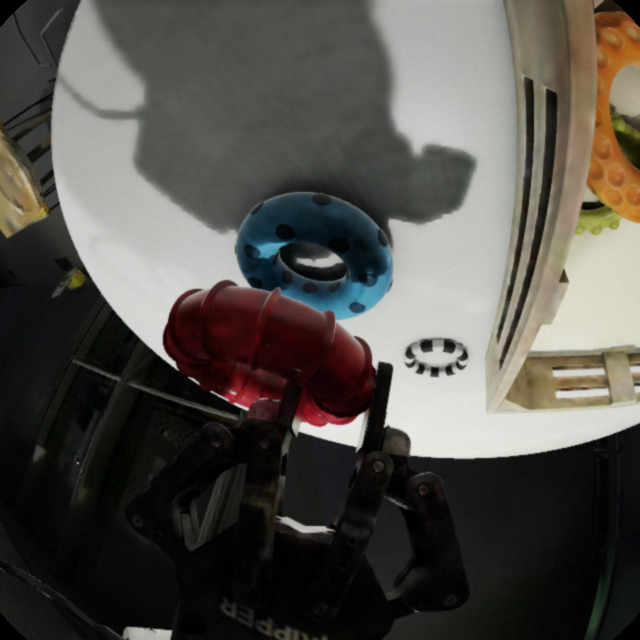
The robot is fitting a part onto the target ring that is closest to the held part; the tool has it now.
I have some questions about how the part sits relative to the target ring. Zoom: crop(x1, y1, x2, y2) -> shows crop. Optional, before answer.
crop(40, 100, 400, 460)
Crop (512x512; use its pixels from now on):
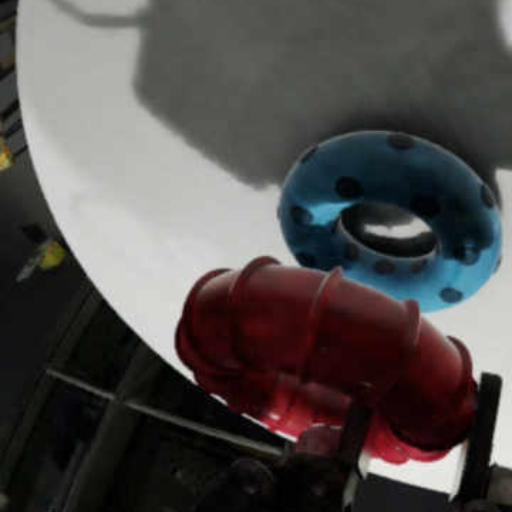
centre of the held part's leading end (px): (336, 340)
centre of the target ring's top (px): (378, 259)
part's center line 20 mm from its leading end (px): (317, 394)
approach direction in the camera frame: [0.22, -0.81, 0.54]
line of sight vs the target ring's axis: 51 degrees
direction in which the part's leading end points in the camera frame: [0.24, -0.81, 0.54]
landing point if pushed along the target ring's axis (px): (371, 241)
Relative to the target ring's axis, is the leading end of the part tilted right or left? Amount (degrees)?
1 degree right
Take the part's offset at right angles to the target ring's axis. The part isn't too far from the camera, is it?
No, it isn't.
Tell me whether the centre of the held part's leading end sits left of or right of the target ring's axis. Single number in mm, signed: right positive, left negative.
-4.9
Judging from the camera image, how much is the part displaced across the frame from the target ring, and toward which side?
4.9 mm toward the left
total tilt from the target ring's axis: 1 degree
